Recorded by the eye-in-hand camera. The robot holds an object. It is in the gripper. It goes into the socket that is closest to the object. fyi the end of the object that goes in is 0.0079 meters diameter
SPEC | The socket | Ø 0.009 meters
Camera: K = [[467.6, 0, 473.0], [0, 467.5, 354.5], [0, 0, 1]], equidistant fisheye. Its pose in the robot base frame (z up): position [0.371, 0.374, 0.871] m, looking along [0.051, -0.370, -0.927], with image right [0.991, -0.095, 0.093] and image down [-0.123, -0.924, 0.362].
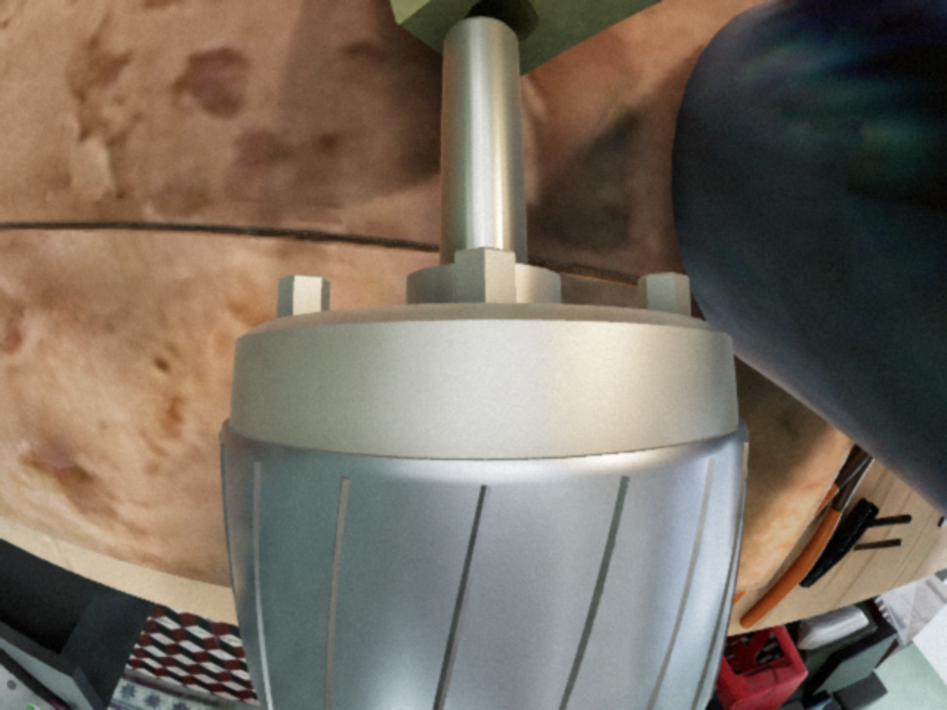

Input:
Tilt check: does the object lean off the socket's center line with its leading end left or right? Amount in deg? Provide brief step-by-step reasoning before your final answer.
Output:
Leading end at (480, 36)
50 mm back along its center line: (484, 522)
If it were straight, that would be at (643, 518)
The difference has a component of 163.8 px left
At about 11.63 px/mm, that's 163.8 / 11.63 = 14.1 mm
Its rear end leans asin(14.1 / 50) = 16° that way, so its leading end points right
Final answer: 16° right
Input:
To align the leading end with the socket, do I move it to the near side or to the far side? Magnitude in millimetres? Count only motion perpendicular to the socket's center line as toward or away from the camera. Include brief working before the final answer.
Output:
Leading end at (480, 36), socket at (501, 22)
Gap along the axis ≈ 2.6 mm
Pushed straight in, it lands at (474, 23)
Its miss has a component of 9.7 px to the near side
Scale that way ≈ 6.24 px/mm
Offset = 9.7 / 6.24 = 1.6 mm
Final answer: 1.6 mm to the far side
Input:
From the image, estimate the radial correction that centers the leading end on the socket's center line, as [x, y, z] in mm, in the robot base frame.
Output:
[3.1, 0.1, -0.6]
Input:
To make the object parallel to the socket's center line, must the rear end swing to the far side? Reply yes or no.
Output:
No
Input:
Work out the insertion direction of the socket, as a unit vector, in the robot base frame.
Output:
[-0.12, 0.83, -0.54]
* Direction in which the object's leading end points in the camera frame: [0.00, -1.00, 0.04]
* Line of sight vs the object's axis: 49°
